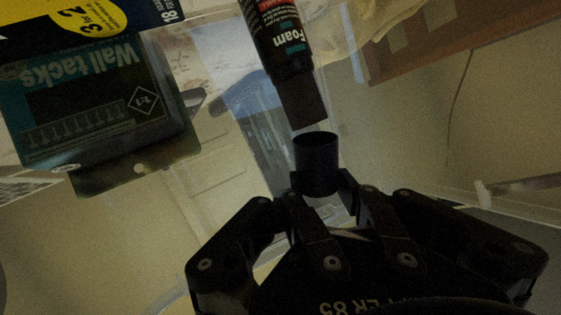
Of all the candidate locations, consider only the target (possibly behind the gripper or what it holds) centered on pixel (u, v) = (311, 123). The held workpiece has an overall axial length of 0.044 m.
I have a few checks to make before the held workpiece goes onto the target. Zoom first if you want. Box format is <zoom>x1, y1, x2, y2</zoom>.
<zoom>270, 70, 400, 200</zoom>
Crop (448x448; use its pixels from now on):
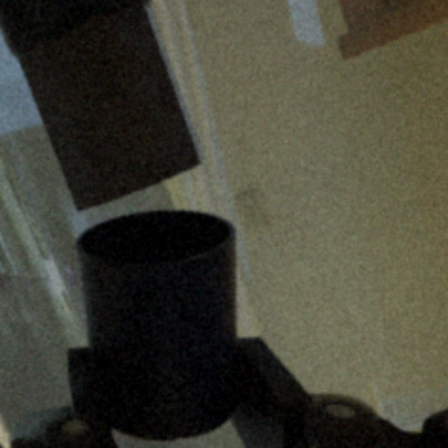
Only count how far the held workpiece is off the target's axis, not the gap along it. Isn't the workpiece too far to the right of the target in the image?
No
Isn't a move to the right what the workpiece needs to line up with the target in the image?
Yes
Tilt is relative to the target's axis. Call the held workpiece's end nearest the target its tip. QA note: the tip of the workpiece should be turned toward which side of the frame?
Left
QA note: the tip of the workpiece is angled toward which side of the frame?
Right
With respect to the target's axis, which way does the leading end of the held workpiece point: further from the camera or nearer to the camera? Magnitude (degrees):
13° nearer
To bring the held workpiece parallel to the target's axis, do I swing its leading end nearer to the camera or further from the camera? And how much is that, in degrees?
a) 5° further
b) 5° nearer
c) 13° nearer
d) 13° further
d
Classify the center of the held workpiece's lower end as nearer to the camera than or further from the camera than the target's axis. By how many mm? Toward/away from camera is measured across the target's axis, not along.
Unclear from this view: somewhere between 8.0 mm nearer and 21.0 mm further. A closer look or another angle would help.
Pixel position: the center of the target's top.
(141, 185)
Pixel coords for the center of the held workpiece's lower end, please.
(153, 235)
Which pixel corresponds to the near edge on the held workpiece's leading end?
(158, 264)
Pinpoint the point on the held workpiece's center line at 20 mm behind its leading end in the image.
(159, 316)
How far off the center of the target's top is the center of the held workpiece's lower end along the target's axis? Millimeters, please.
11.2 mm
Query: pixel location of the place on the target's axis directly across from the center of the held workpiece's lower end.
(160, 234)
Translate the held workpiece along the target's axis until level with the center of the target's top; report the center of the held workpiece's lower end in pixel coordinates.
(135, 187)
